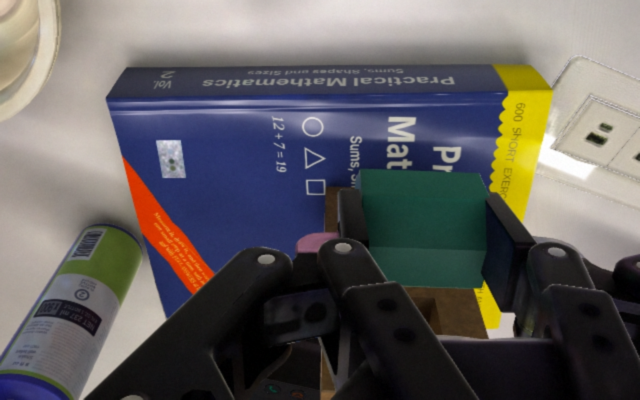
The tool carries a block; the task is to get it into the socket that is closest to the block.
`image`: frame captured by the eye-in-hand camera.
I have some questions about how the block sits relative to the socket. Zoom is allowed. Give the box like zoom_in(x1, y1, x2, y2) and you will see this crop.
zoom_in(190, 60, 530, 400)
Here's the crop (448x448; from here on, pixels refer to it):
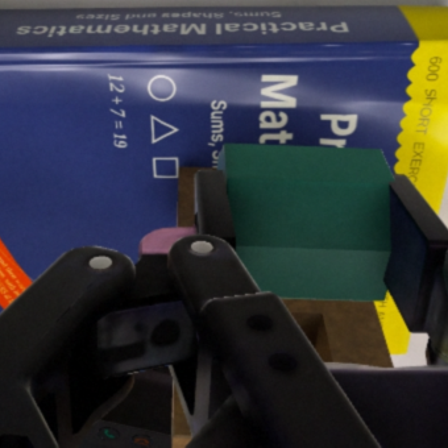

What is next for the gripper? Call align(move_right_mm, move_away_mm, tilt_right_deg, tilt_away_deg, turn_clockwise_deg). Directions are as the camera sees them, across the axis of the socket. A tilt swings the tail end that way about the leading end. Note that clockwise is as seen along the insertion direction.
align(-1.9, 9.4, -1, -1, 1)

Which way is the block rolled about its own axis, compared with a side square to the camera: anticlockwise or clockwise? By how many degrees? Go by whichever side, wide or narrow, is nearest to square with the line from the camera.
14° anticlockwise
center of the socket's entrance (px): (267, 357)
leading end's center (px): (286, 278)
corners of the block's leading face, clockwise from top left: (212, 253), (352, 258), (366, 305), (215, 300)
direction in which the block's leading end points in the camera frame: [-0.04, 0.82, 0.57]
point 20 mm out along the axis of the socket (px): (274, 313)
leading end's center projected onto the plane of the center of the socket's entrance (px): (269, 381)
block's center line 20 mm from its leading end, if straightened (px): (296, 221)
